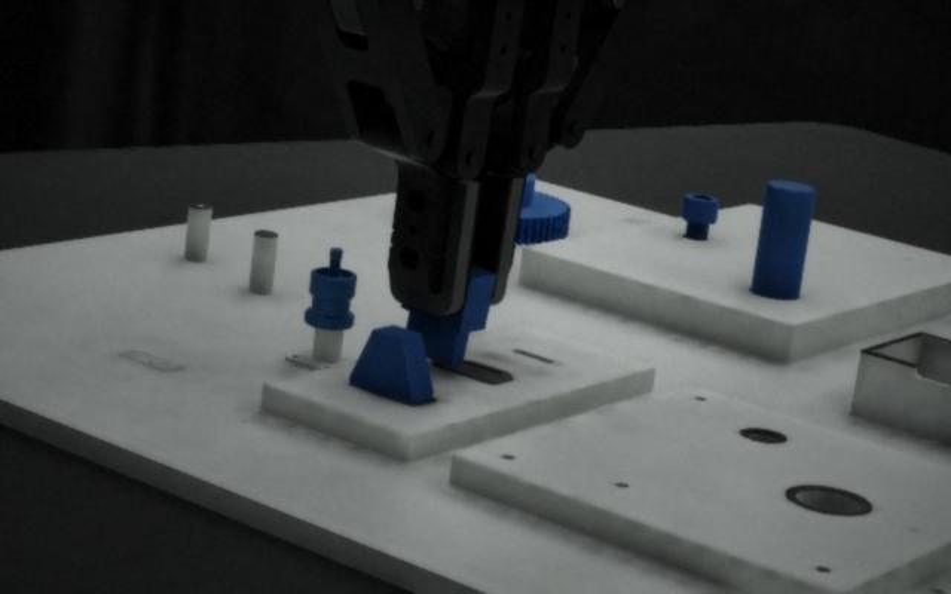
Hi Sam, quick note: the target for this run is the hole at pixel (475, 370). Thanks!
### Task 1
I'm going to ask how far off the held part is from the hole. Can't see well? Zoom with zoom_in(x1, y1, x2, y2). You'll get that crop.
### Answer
zoom_in(310, 220, 560, 470)
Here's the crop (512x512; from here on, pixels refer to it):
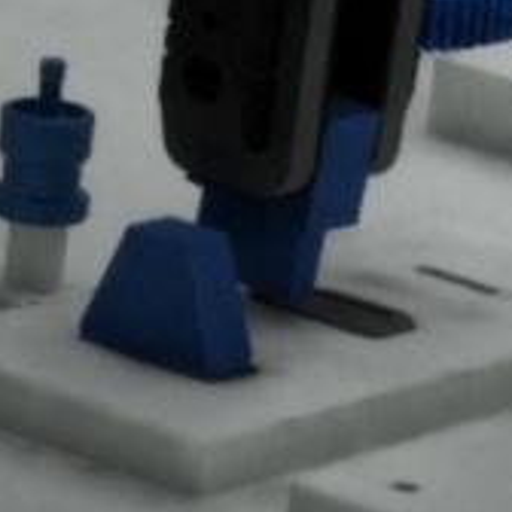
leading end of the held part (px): (254, 278)
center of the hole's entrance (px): (338, 310)
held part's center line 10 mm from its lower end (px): (269, 209)
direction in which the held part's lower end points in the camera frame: [-0.21, 0.93, 0.29]
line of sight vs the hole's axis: 74°
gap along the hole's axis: 3.1 mm
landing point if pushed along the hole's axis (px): (252, 300)

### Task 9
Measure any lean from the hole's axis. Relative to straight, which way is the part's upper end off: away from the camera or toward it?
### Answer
Its upper end is off toward the camera.

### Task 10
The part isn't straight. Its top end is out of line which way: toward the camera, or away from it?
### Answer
toward

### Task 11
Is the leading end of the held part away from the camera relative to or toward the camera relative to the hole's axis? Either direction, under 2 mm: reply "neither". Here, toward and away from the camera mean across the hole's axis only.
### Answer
neither

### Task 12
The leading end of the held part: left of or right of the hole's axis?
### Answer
left

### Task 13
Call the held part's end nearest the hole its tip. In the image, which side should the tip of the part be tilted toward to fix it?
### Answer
Right

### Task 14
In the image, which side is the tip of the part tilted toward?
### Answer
Left
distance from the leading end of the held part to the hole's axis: 11.9 mm
